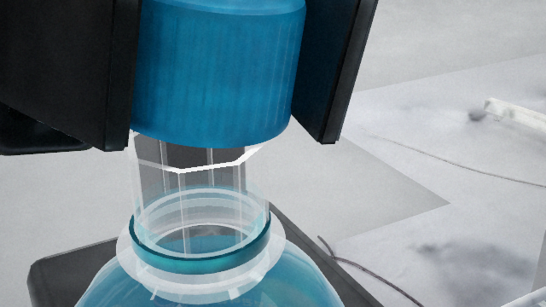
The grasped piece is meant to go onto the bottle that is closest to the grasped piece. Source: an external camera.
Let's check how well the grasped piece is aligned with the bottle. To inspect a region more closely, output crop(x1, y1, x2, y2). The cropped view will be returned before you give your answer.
crop(50, 0, 340, 290)
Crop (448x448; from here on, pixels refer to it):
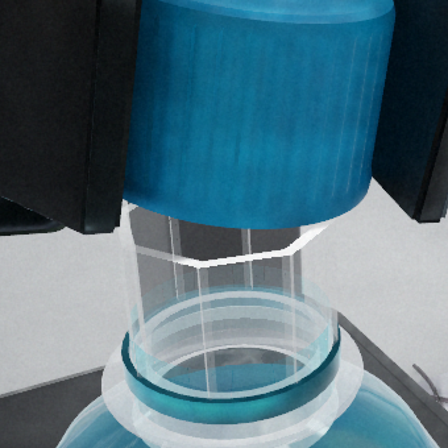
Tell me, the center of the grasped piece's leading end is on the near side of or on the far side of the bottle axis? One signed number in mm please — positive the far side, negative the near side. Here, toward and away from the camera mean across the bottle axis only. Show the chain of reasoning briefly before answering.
Bottom at (228, 160), bottle at (224, 215)
Gap along the axis ≈ 7.9 mm
Pushed straight on, it lands at (232, 225)
Its miss has a component of 10.8 px to the near side
Scale that way ≈ 3.63 px/mm
Offset = 10.8 / 3.63 = 3.0 mm
Answer: -3.0
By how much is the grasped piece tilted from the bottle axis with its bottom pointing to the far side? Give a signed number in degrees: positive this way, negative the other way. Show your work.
If it were straight, the grasped piece would be seen about 69° from end-on
It's seen about 67° from end-on
Its top leans 69 - 67 = 2° to the near side, so its bottom points to the far side
Answer: 2
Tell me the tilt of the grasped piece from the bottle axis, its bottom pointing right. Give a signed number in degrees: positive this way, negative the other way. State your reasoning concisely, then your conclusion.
Bottom at (228, 160)
10 mm back along its center line: (238, 73)
If it were straight, that would be at (223, 71)
The difference has a component of 15.5 px right
At about 9.6 px/mm, that's 15.5 / 9.6 = 1.6 mm
Its top leans asin(1.6 / 10) = 9° that way, so its bottom points left
Answer: -9
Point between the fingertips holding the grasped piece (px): (300, 104)
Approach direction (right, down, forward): [0.00, 0.90, 0.44]
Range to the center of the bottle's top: 10.9 cm
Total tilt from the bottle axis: 10°
